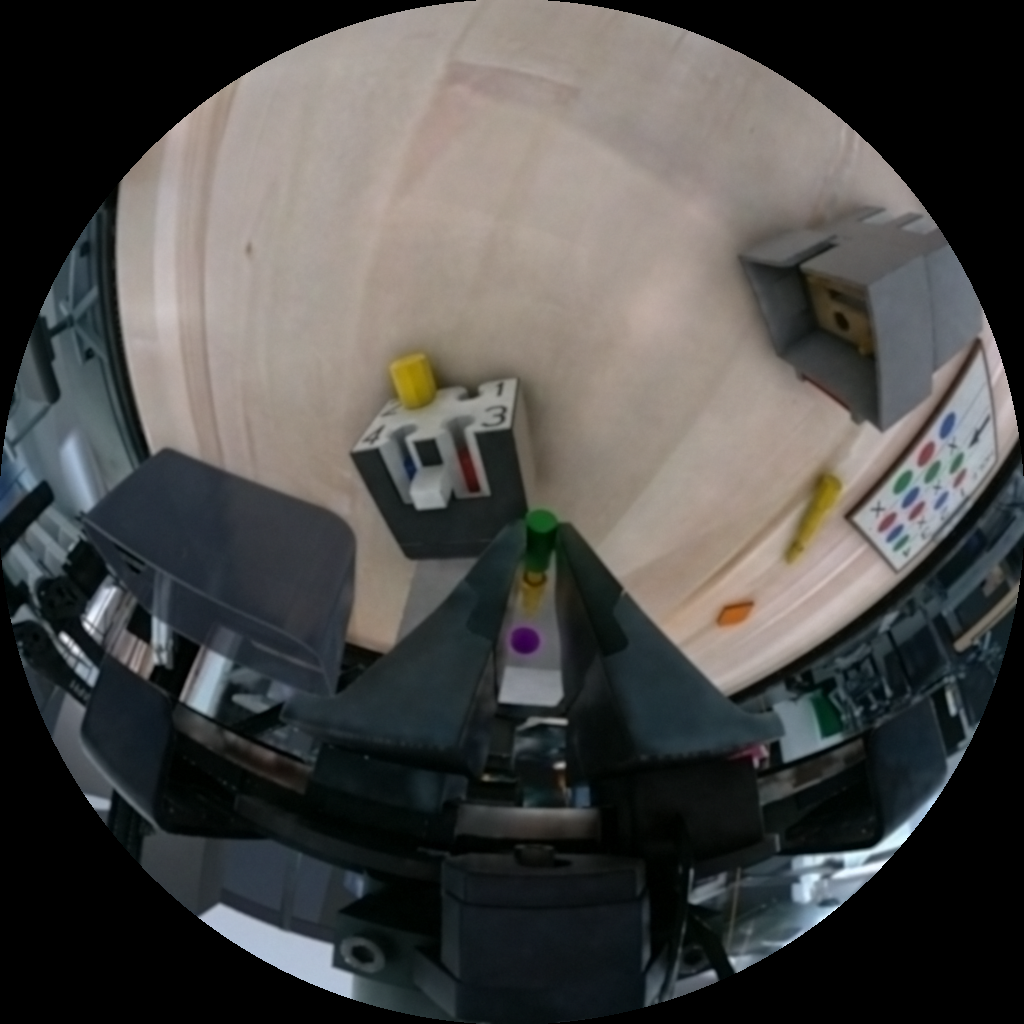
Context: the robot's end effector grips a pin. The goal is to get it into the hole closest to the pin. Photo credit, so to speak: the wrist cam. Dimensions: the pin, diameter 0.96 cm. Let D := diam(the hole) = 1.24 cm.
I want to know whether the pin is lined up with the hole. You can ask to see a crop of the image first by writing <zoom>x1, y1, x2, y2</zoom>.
<zoom>460, 540, 590, 670</zoom>
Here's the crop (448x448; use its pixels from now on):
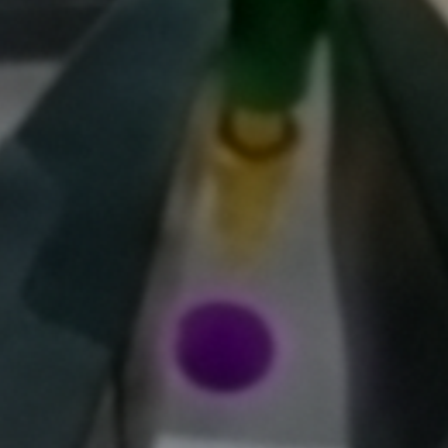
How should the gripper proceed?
Tilt the pin's rear end 3.6 deg right, pivoting on its leading end. Move the pin 1.8 mm toward the camera. Then slide it straight in.
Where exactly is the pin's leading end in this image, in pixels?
(237, 268)
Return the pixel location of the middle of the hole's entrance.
(223, 346)
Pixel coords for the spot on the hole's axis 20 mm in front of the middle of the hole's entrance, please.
(244, 274)
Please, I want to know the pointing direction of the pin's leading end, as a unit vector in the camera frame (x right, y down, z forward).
[-0.03, 0.73, 0.68]
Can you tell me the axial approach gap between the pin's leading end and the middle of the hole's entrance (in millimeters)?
18.0
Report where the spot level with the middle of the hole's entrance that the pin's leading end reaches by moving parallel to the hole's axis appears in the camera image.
(219, 333)
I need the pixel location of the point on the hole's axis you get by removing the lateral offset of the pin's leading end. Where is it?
(241, 282)
